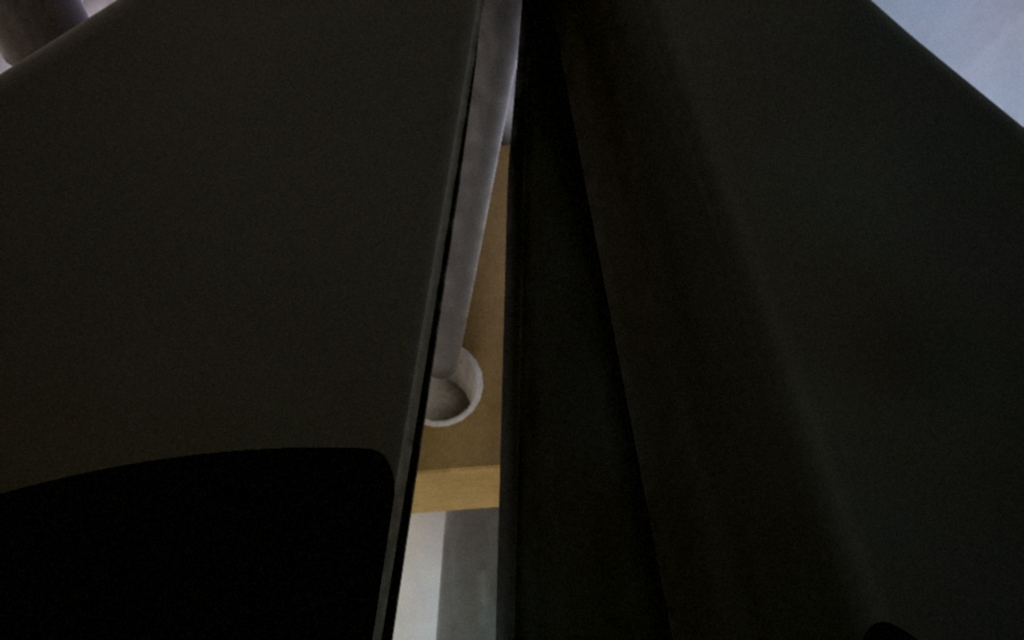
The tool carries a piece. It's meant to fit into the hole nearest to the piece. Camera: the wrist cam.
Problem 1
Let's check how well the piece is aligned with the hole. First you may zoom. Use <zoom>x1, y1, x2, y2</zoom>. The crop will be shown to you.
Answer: <zoom>340, 260, 570, 490</zoom>
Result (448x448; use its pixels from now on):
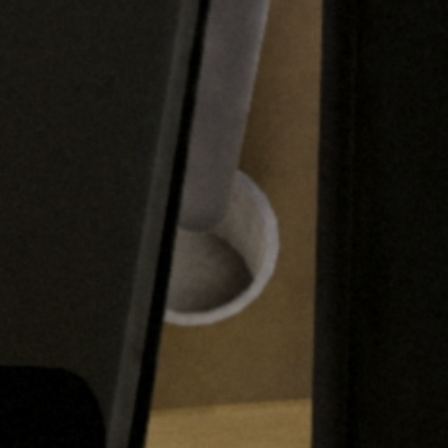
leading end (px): (196, 199)
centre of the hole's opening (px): (189, 238)
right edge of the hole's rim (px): (267, 246)
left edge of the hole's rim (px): (110, 231)
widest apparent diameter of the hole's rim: 157 px
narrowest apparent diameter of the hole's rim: 146 px
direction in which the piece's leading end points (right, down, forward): [-0.11, 0.40, 0.91]
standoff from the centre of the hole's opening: 1 mm
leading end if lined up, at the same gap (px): (189, 234)
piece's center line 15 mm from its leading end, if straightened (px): (205, 108)
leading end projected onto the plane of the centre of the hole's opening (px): (195, 204)
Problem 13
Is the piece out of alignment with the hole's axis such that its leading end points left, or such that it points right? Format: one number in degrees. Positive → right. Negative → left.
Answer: -1
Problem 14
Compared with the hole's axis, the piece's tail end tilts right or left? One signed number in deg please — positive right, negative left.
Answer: 1
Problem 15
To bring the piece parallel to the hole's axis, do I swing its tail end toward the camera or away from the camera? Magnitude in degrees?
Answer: 1° toward
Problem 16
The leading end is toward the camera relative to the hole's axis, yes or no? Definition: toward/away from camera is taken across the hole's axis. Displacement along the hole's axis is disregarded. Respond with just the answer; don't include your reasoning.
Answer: no
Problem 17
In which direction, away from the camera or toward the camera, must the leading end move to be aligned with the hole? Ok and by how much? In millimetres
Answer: 2 mm toward
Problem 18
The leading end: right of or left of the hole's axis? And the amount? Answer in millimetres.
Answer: 0 mm
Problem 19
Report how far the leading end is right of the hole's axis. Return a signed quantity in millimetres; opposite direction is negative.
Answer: 0
